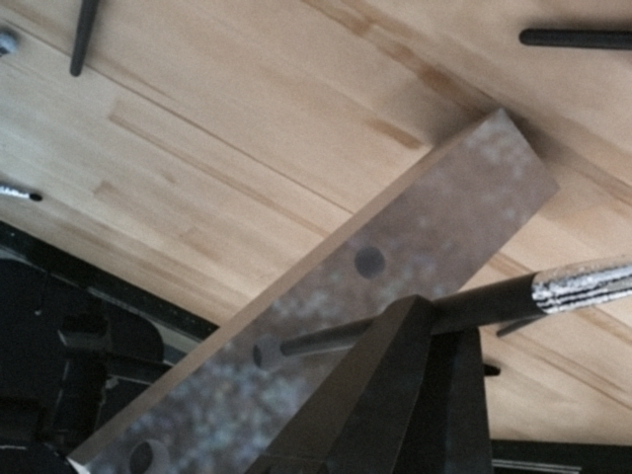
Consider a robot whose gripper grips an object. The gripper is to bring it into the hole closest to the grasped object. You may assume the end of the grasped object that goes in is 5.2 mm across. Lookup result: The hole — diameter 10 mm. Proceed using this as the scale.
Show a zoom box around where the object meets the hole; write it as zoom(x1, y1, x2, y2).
zoom(230, 310, 360, 440)
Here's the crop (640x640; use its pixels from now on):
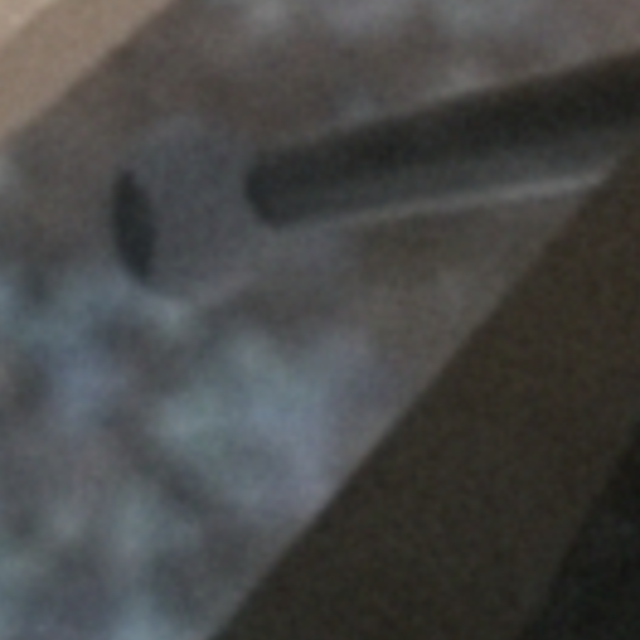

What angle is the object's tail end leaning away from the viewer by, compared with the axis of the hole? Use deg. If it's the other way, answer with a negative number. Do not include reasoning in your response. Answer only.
0

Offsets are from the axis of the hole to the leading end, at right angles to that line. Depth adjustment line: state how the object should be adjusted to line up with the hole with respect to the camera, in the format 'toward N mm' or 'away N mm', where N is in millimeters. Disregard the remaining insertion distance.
toward 4.3 mm
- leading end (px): (271, 189)
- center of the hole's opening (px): (193, 210)
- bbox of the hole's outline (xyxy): [105, 117, 279, 304]
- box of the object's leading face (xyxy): [234, 149, 308, 229]
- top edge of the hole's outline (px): (174, 118)
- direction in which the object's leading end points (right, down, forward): [-0.39, 0.21, 0.90]
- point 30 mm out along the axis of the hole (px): (407, 163)
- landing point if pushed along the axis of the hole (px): (265, 190)
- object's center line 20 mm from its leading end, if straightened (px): (414, 157)
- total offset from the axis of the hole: 4.3 mm
